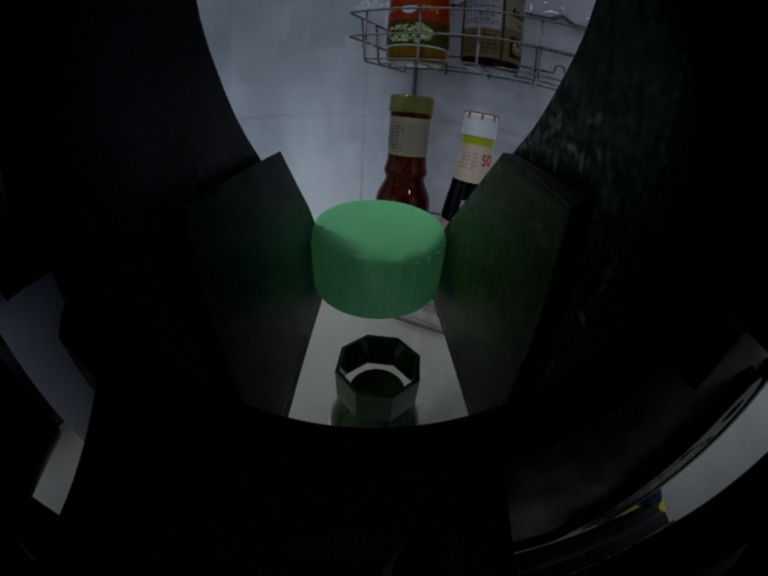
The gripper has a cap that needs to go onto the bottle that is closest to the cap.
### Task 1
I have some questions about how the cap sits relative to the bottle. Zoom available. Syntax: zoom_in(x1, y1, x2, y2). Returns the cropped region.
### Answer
zoom_in(240, 150, 520, 430)
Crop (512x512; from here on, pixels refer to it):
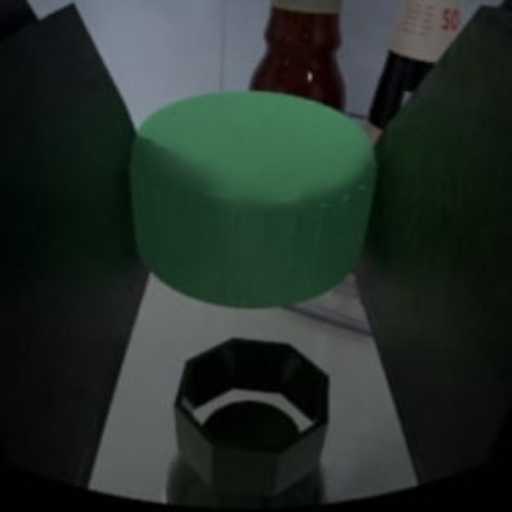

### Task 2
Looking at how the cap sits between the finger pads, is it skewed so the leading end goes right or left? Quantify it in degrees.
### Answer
Left, 1°

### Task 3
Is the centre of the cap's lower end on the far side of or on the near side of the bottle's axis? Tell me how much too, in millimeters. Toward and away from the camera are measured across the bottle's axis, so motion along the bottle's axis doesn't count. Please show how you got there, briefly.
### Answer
Leading end at (248, 232), bottle at (254, 390)
Gap along the axis ≈ 33.3 mm
Pushed straight on, it lands at (241, 376)
Its miss has a component of 12.8 px to the far side
Scale that way ≈ 3.7 px/mm
Offset = 12.8 / 3.7 = 3.5 mm
Answer: Far side, 3.5 mm
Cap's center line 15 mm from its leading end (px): (252, 150)
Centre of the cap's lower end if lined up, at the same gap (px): (265, 245)
